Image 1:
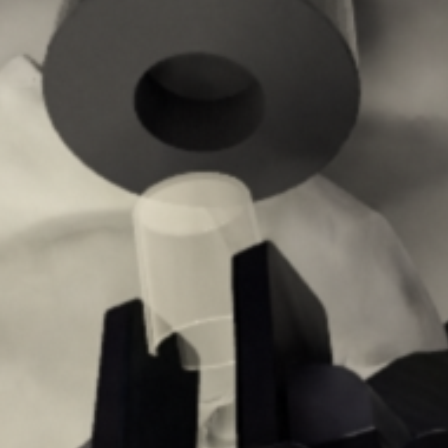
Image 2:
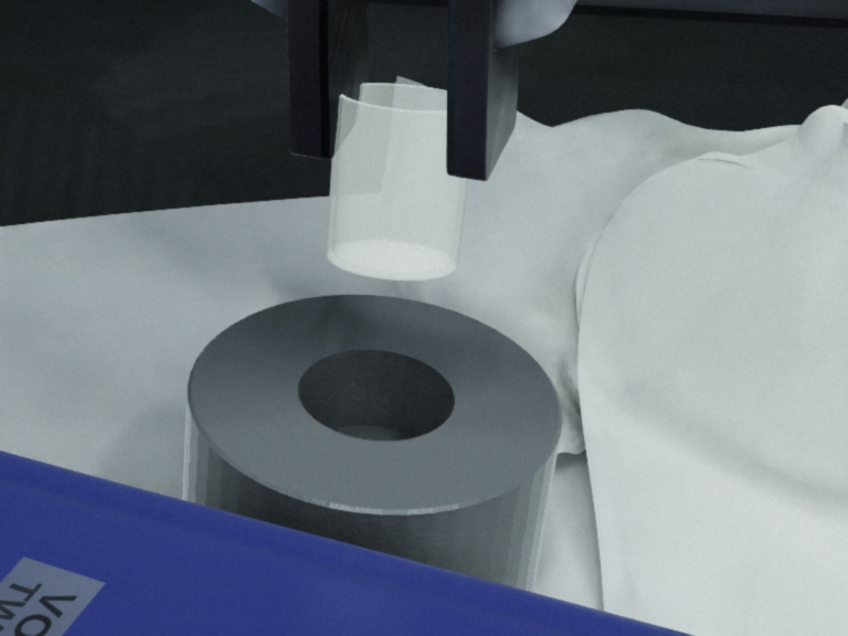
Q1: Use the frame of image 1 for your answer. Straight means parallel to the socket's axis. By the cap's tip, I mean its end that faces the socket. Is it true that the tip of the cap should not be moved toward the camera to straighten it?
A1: Yes
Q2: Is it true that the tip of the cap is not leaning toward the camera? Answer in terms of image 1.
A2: No
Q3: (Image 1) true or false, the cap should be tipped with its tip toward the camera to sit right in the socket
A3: false
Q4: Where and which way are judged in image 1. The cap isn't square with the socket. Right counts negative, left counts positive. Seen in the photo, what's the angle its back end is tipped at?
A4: -13°
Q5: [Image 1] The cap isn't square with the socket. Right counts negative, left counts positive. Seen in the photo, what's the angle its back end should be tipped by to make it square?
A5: 13°
